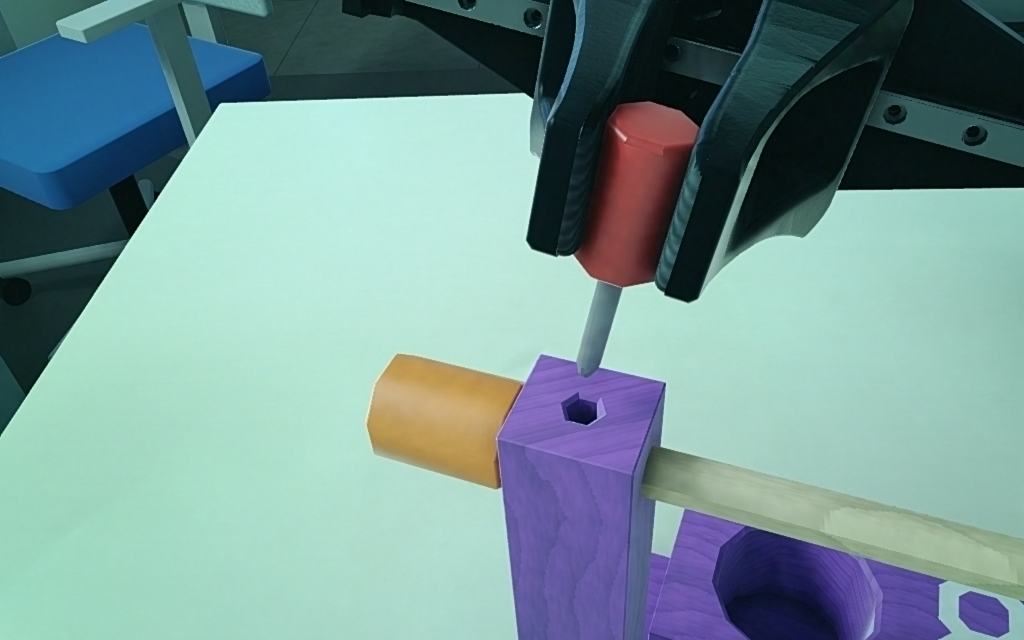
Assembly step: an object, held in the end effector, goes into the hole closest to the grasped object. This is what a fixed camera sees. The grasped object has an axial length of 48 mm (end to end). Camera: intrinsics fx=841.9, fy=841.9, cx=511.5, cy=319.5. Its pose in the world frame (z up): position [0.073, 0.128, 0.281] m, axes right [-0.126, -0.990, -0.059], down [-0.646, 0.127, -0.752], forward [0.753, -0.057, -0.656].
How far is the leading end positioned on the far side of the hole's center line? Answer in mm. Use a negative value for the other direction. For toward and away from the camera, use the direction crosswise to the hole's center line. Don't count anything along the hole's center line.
3
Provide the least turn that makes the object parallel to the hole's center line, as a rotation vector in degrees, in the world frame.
[-11, 1, 0]
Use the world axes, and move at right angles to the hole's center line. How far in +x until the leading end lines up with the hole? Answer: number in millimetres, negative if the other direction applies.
-2
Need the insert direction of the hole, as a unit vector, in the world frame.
[0.00, 0.00, -1.00]
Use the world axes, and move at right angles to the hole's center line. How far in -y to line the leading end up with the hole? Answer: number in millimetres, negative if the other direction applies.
-1
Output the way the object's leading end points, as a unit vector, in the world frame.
[0.03, 0.20, -0.98]
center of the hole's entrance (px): (583, 409)
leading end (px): (585, 374)
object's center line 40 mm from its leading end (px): (641, 173)
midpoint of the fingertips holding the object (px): (629, 199)
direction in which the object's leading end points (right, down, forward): [-0.14, 0.75, 0.65]
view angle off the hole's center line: 43 deg
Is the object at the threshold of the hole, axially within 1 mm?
no
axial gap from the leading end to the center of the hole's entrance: 6 mm
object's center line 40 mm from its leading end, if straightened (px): (584, 171)
